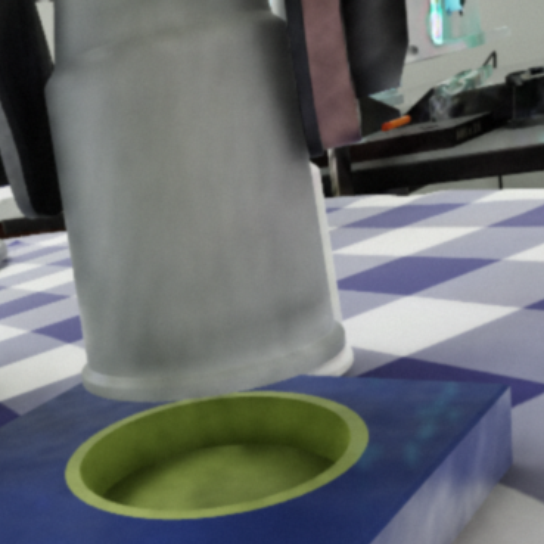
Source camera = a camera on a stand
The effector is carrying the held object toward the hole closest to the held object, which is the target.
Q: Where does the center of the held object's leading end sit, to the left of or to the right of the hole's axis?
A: right
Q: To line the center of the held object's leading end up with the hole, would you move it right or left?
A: left
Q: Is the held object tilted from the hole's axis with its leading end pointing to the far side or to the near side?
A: near side
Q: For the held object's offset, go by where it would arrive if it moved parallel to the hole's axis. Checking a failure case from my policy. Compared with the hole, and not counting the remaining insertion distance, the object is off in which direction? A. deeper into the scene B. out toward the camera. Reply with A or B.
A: A
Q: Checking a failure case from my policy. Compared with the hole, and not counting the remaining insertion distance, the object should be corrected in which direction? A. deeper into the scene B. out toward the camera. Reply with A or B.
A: B
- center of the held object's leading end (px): (208,360)
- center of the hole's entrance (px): (208,445)
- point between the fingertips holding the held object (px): (183,182)
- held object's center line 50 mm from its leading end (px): (162,63)
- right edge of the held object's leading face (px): (343,338)
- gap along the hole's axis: 0.0145 m
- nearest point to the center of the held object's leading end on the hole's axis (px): (195,370)
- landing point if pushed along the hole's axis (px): (221,434)
